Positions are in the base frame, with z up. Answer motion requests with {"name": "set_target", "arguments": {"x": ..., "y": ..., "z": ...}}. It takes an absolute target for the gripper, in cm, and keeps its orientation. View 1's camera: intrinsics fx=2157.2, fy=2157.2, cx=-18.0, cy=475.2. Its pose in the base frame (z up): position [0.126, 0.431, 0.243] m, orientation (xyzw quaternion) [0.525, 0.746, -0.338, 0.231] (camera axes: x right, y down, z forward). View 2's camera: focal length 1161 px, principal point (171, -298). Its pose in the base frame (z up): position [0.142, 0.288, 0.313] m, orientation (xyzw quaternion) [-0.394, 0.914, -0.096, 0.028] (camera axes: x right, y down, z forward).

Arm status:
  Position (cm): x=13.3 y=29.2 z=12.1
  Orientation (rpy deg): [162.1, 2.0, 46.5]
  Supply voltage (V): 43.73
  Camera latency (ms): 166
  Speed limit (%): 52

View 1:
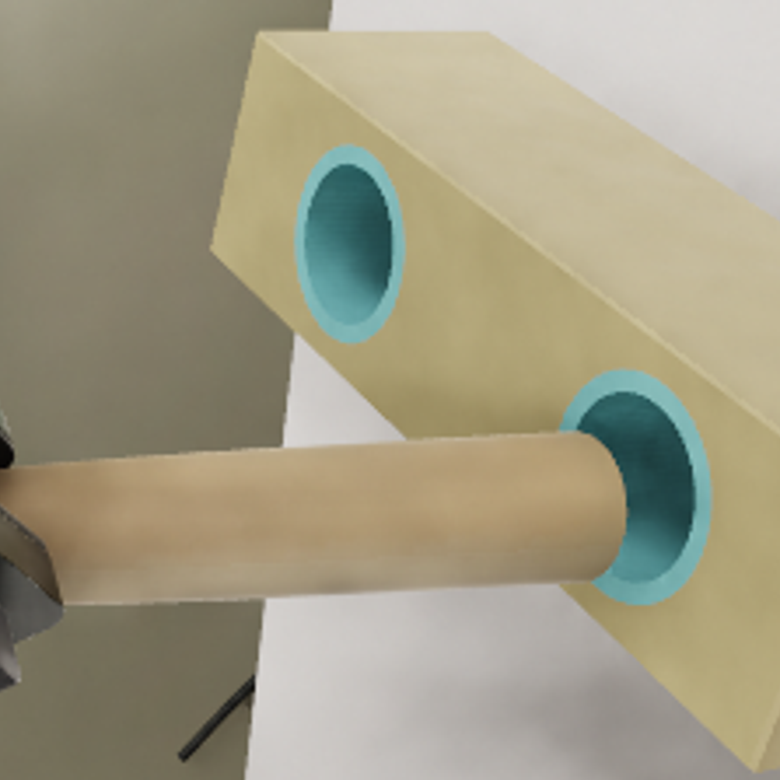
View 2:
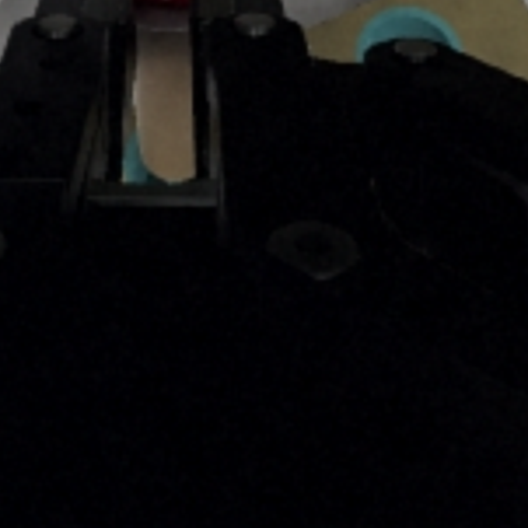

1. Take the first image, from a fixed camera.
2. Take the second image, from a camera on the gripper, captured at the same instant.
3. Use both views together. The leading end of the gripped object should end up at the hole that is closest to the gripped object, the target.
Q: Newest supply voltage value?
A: 43.73 V
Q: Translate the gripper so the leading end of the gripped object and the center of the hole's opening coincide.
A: {"name": "set_target", "arguments": {"x": 12.9, "y": 29.4, "z": 11.7}}
